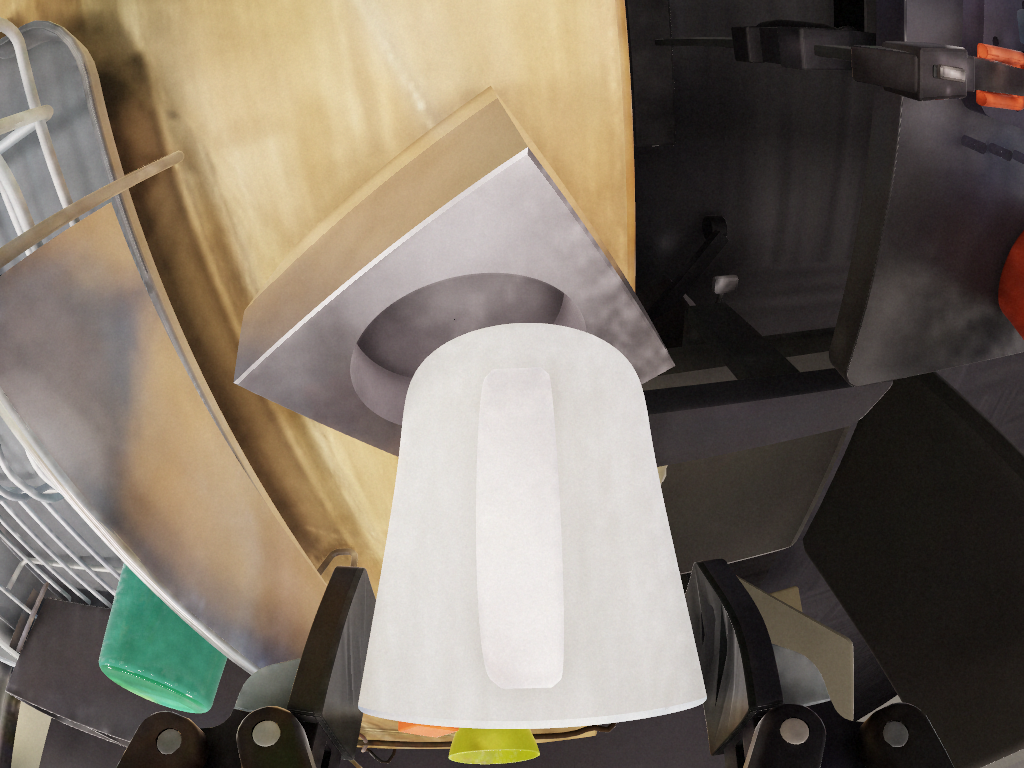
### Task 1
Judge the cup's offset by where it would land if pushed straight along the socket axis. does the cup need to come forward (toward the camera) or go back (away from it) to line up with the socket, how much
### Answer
forward, 7.0 mm
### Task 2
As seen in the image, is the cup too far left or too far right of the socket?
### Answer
Too far right
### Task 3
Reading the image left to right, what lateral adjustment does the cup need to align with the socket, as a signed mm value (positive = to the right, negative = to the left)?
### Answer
-12.0 mm
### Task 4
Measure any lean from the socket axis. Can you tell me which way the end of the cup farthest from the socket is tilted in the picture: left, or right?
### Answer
Left
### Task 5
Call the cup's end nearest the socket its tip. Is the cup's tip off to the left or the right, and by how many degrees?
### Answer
The right, 13°
